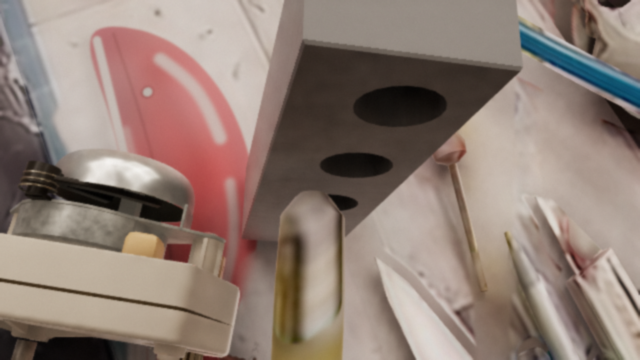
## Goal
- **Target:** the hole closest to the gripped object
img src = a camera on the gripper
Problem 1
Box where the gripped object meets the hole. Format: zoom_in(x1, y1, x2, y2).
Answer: zoom_in(140, 60, 440, 360)
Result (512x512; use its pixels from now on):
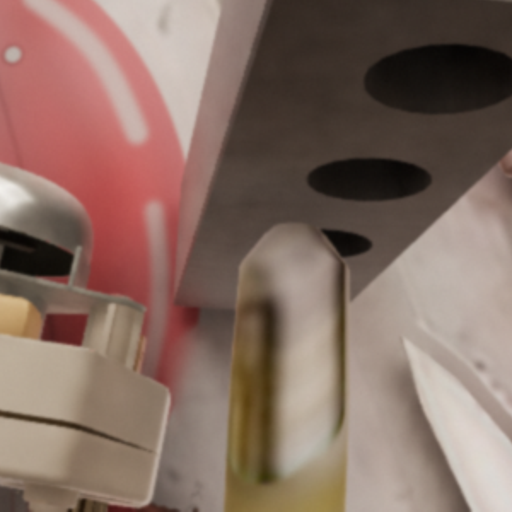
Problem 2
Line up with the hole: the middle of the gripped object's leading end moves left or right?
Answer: right
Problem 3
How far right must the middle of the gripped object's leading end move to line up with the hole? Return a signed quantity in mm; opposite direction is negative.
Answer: 9.3
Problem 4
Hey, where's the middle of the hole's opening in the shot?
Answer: [368, 180]
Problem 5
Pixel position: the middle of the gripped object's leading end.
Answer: [295, 229]
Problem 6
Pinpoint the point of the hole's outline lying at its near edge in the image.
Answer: [371, 157]
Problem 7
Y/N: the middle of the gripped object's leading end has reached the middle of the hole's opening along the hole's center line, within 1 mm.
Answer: no
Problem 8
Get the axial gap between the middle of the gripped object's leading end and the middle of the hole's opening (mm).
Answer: 6.7
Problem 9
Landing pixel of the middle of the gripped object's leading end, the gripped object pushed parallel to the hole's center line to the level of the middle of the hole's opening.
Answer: [297, 179]
